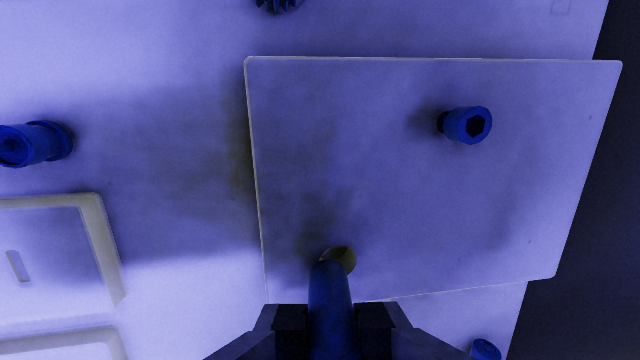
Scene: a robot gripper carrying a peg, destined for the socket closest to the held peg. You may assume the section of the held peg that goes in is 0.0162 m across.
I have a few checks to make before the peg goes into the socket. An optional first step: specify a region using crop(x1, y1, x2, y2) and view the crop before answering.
crop(250, 200, 410, 360)
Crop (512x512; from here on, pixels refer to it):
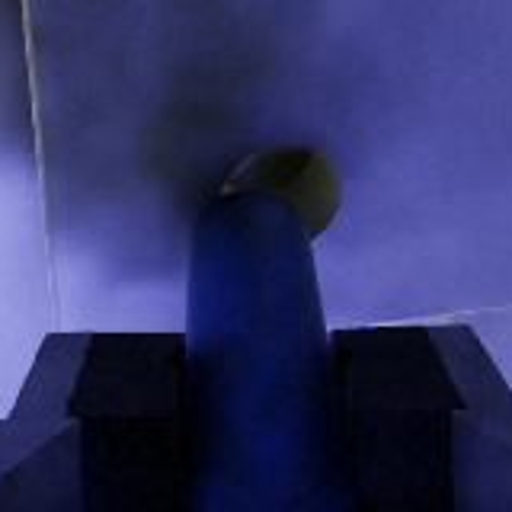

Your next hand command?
Tilt the peg's back end 7.7 degrees right and 2.6 degrees farther from the camera, pivoting on its leading end. Shift the peg 5.6 mm right and 2.6 mm closer to the camera. Then guide it straight in.
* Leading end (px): (249, 238)
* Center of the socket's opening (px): (281, 200)
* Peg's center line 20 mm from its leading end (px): (255, 357)
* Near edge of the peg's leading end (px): (234, 188)
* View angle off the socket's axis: 37.8 degrees
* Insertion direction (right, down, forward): [-0.14, -0.29, 0.95]
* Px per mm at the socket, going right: 7.3
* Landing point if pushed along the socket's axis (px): (246, 227)
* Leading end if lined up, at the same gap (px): (284, 210)
